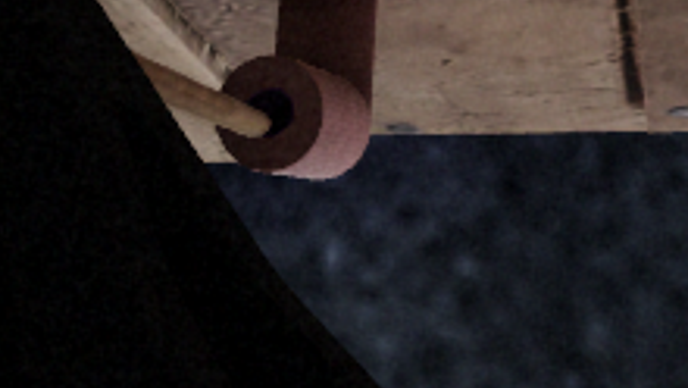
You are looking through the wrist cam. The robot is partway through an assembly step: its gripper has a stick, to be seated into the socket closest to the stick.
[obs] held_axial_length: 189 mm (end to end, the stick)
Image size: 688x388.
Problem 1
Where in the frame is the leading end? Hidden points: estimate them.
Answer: (256, 124)

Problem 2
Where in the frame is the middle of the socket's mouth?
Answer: (267, 112)

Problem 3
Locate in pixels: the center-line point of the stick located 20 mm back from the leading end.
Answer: (200, 100)

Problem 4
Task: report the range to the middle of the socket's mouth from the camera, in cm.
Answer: 16.9 cm

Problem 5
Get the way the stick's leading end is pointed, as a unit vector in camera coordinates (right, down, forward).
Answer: [0.43, 0.22, 0.87]

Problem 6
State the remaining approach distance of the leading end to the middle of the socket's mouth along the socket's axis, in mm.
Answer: 1 mm

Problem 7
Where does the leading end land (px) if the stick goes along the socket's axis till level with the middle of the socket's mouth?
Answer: (259, 125)

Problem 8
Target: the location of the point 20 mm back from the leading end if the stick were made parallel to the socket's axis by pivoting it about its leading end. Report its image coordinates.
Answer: (194, 111)

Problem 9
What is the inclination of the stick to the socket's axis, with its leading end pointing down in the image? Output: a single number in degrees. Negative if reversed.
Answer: 4

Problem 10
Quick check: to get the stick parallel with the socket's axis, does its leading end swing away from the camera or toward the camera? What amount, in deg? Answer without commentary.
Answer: 1° toward
